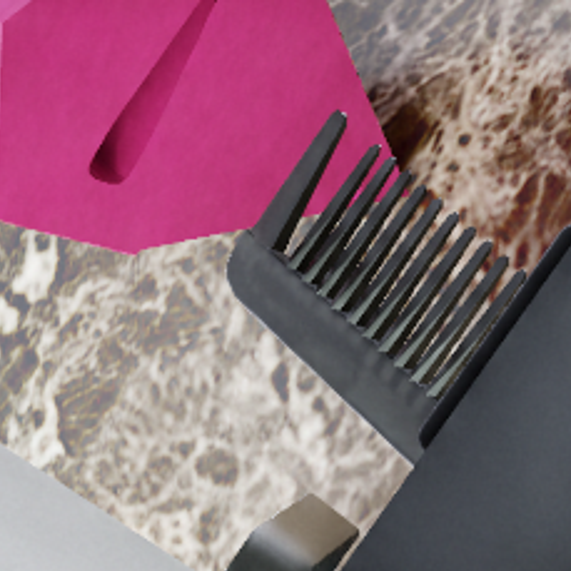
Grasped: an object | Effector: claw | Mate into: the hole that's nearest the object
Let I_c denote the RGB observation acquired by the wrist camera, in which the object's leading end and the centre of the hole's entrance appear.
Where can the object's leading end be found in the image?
[279, 195]

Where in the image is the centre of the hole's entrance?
[156, 88]

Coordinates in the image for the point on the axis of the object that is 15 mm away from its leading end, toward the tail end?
[362, 266]

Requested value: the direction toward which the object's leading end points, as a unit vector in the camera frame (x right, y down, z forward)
[-0.66, -0.63, 0.41]

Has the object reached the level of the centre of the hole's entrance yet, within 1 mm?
No

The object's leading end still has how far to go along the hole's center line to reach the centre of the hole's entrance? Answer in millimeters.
28.9 mm

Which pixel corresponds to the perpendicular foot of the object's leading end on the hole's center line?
[296, 207]

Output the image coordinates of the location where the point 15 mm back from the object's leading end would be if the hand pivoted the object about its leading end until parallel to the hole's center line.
[361, 265]

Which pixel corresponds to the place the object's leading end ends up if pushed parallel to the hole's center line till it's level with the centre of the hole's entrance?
[137, 74]

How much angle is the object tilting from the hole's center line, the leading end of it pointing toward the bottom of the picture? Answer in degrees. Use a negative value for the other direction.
0

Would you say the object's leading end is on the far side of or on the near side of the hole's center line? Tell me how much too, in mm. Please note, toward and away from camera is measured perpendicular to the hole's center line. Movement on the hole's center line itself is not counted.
4.5 mm to the near side

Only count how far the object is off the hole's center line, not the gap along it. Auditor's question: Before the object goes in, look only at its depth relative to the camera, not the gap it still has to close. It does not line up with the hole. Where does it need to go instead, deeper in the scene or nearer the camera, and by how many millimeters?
Deeper in the scene, 4.5 mm

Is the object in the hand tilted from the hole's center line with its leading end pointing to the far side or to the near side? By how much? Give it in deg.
1° to the near side
